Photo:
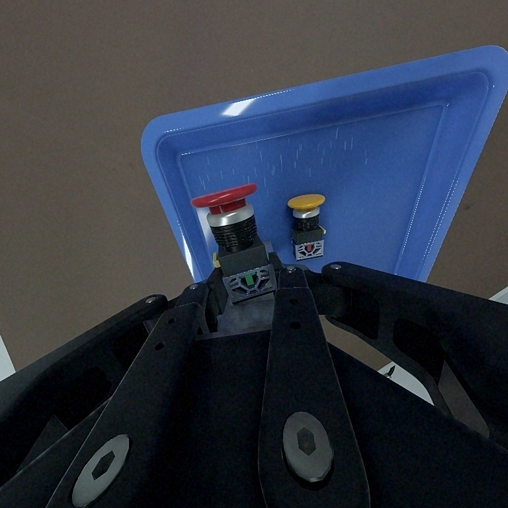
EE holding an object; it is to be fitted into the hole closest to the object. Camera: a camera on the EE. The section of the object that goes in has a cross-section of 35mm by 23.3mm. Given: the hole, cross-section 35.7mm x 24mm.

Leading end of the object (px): (252, 289)
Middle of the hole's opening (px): (250, 291)
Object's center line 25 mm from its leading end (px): (245, 263)
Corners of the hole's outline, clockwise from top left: (231, 286), (270, 279), (274, 298), (227, 306)
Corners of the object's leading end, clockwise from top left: (231, 287), (269, 275), (276, 291), (232, 305)
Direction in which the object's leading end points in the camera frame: [0.22, 0.86, 0.45]
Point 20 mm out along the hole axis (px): (244, 271)
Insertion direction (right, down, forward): [0.21, 0.88, 0.43]
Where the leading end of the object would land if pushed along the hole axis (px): (252, 289)

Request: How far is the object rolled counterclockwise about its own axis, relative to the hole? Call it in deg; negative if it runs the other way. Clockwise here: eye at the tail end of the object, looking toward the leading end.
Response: +10

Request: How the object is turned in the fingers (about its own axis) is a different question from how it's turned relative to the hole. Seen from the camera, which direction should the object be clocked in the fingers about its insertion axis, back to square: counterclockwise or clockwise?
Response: clockwise
